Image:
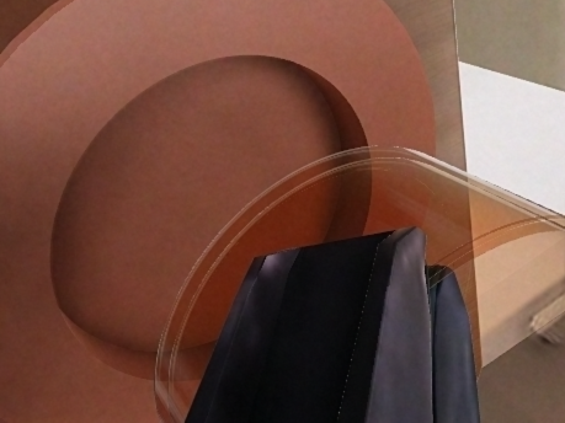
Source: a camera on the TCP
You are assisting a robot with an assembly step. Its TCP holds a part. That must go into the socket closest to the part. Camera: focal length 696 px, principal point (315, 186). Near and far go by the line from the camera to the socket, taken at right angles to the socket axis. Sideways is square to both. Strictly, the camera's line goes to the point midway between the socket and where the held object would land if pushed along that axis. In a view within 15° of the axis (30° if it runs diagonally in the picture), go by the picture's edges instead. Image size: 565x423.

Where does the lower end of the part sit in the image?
(331, 321)

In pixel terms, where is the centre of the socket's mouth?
(232, 229)

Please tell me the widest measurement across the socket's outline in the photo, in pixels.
361

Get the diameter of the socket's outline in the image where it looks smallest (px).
281

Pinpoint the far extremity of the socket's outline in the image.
(320, 308)

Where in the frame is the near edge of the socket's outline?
(109, 119)

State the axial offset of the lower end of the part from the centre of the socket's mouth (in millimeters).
34.7

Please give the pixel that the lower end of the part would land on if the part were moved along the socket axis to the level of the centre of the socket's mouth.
(249, 247)

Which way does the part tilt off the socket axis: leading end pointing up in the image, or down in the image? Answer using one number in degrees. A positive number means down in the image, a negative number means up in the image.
-0.7

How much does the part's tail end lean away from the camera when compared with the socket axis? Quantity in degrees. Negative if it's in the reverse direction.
+0.9

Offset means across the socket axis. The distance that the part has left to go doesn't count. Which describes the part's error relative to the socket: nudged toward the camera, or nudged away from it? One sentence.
It's nudged away from the camera.

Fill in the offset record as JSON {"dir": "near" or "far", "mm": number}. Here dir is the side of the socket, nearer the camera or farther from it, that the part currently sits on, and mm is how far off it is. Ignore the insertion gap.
{"dir": "far", "mm": 7.7}
